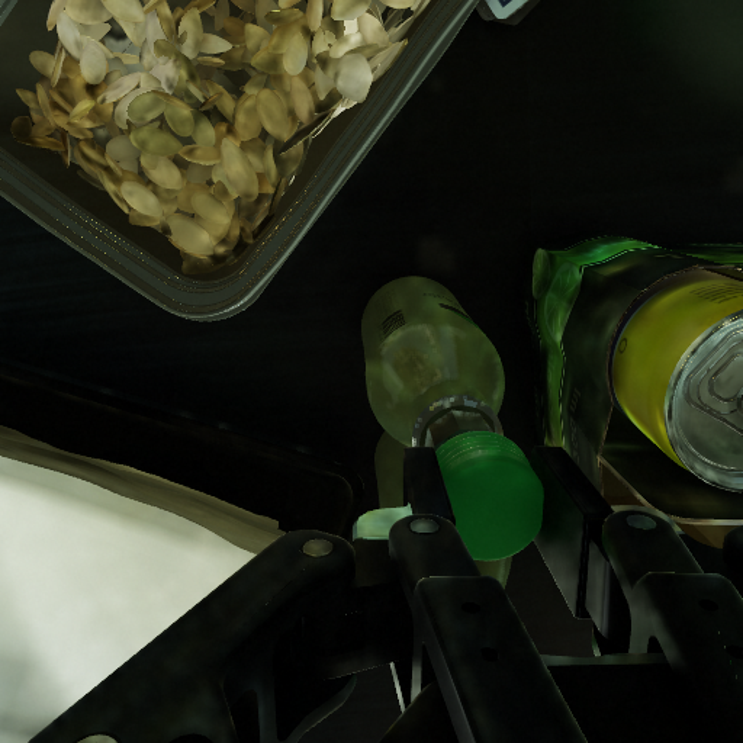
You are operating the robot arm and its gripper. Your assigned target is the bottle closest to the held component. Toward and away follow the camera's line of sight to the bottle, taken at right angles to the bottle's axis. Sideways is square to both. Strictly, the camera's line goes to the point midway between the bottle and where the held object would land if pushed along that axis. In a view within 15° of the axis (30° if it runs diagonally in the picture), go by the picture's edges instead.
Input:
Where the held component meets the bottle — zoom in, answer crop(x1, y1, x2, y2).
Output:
crop(360, 370, 550, 560)
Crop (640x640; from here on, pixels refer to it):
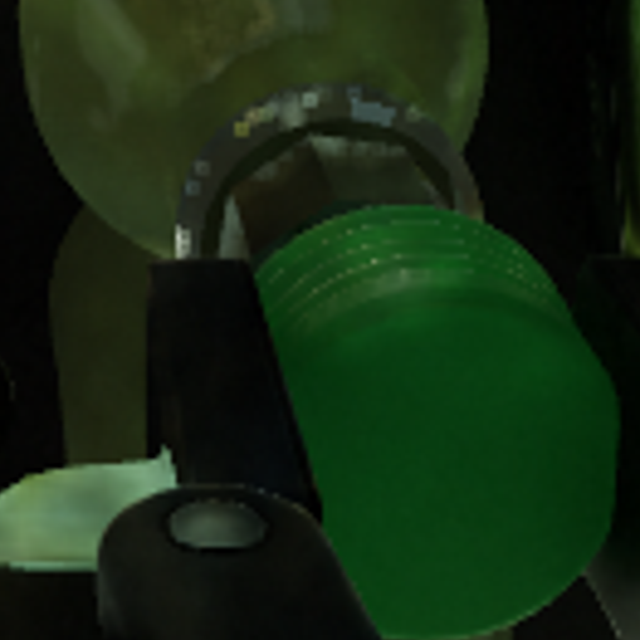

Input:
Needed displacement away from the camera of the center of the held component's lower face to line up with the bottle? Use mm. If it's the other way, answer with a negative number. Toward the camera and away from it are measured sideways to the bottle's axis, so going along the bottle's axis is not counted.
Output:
+1.7

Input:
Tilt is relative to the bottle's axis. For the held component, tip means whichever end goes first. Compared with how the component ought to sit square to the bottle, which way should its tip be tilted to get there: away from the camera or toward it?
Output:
Toward it

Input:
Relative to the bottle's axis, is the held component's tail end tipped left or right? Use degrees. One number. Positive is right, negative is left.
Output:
+1

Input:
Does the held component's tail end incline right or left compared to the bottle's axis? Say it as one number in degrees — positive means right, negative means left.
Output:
+1
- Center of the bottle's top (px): [364, 320]
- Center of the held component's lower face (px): [390, 366]
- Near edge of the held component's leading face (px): [327, 212]
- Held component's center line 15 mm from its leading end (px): [431, 454]

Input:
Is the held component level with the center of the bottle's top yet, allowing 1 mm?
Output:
No
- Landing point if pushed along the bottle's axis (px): [362, 299]
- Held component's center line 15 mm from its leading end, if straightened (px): [430, 463]
